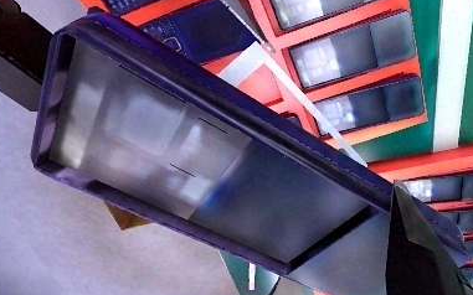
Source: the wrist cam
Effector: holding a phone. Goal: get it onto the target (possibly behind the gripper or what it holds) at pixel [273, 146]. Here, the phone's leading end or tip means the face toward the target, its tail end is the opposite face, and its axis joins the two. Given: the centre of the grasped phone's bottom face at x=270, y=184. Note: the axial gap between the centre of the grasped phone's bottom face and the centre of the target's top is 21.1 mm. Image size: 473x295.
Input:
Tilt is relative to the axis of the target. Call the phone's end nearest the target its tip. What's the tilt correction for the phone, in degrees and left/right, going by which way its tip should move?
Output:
6° left

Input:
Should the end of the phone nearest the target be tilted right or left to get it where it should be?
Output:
left

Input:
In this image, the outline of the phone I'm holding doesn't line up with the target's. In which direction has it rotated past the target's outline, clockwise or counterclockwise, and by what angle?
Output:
Counterclockwise, 15°.

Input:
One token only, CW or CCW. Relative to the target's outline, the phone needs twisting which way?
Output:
CW

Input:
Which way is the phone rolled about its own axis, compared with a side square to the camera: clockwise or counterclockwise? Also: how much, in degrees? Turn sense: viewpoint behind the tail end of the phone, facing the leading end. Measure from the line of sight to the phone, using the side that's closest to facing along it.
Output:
24° clockwise

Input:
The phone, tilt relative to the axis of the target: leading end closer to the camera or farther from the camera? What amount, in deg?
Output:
6° closer

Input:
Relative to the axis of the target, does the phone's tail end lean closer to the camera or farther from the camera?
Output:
farther

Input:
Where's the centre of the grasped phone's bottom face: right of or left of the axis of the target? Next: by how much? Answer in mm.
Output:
0.1 mm left

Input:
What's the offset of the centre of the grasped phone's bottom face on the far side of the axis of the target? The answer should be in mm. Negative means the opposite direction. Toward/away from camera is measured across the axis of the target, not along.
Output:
0.2

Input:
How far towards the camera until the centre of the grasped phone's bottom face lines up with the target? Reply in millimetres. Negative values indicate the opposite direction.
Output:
0.2

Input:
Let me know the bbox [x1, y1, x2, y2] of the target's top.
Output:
[161, 39, 370, 220]

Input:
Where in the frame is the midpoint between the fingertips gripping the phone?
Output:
x=343, y=224

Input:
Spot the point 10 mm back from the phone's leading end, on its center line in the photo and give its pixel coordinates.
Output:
x=264, y=210

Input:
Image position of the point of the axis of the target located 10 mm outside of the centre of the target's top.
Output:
x=272, y=162

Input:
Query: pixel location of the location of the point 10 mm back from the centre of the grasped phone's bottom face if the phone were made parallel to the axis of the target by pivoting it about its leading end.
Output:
x=268, y=208

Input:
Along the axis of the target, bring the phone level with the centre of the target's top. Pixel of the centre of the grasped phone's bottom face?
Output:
x=273, y=146
